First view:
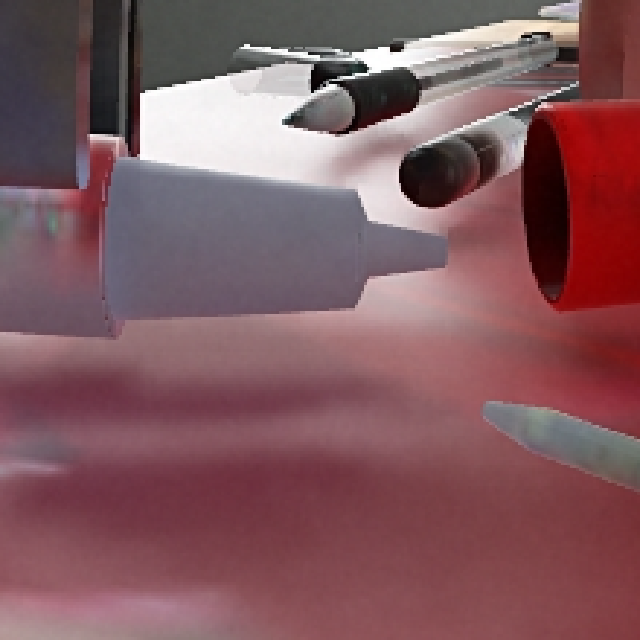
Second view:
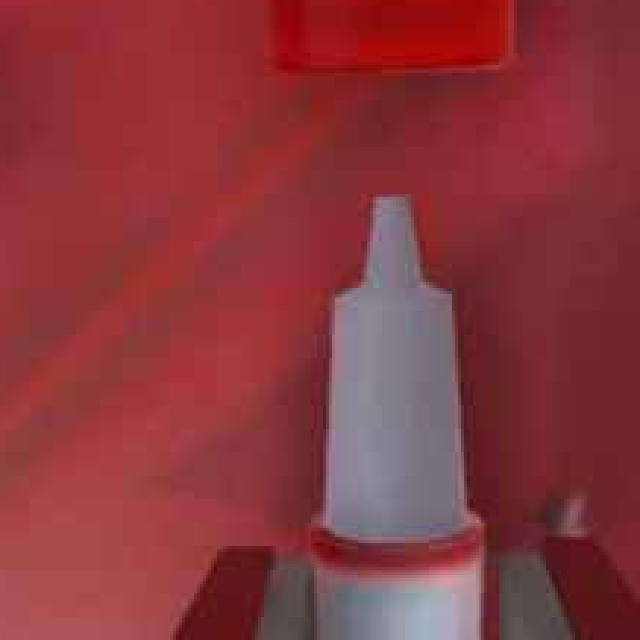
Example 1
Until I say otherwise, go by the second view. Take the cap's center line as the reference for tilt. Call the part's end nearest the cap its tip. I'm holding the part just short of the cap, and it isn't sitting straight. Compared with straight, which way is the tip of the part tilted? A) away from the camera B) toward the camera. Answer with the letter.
A

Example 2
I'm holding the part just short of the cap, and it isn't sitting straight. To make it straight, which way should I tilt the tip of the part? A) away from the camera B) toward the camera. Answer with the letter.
B

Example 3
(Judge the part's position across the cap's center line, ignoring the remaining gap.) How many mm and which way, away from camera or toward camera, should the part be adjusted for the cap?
2.8 mm toward the camera.

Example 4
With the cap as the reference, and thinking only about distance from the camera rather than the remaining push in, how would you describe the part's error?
Further from the camera than the target

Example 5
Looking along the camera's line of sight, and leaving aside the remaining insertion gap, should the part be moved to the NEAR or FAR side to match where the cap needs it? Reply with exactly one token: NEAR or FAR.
NEAR
